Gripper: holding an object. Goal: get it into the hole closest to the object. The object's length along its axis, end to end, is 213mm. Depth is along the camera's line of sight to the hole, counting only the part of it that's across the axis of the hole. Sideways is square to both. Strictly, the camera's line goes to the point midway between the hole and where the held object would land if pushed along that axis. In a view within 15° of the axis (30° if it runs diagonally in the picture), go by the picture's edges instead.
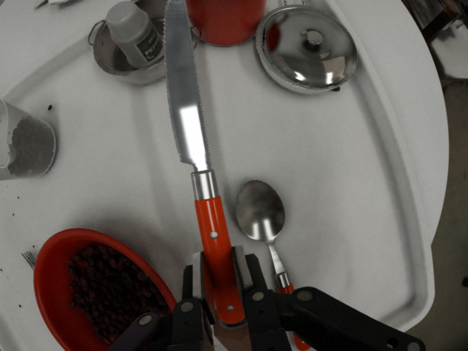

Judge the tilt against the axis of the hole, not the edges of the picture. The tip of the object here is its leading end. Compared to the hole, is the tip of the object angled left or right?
Left.

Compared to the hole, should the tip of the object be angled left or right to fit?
Right.

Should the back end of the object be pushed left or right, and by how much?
Left, 14°

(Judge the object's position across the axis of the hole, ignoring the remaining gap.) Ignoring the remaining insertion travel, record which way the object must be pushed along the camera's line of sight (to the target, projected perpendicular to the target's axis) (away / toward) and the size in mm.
Away, 10.2 mm

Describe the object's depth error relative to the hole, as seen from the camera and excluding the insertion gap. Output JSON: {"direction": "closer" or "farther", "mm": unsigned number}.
{"direction": "closer", "mm": 10.2}

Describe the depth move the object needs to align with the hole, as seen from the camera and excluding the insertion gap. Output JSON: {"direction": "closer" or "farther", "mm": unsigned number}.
{"direction": "farther", "mm": 10.2}

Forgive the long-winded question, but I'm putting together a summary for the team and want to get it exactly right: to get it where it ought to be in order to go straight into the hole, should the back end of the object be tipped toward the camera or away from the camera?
Toward

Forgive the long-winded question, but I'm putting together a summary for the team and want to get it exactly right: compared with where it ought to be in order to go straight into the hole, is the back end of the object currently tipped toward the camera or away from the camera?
Away
